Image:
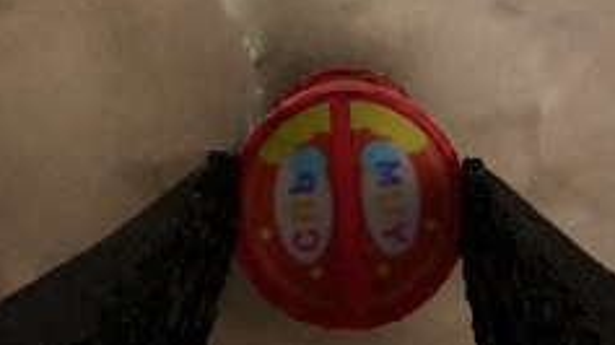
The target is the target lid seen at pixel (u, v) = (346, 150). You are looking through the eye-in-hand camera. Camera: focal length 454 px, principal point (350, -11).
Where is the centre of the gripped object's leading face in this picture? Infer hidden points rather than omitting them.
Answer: (348, 196)

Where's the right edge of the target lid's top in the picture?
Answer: (429, 150)

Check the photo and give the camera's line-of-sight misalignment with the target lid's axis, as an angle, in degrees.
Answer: 18.1 deg

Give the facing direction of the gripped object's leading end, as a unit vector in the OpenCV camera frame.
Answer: [0.00, 0.04, 1.00]

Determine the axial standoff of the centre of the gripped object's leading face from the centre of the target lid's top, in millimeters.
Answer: 38.4 mm

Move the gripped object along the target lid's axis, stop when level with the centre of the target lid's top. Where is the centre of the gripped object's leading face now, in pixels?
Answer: (348, 141)

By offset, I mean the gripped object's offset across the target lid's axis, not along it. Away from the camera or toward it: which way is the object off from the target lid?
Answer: toward

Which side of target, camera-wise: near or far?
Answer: Near.
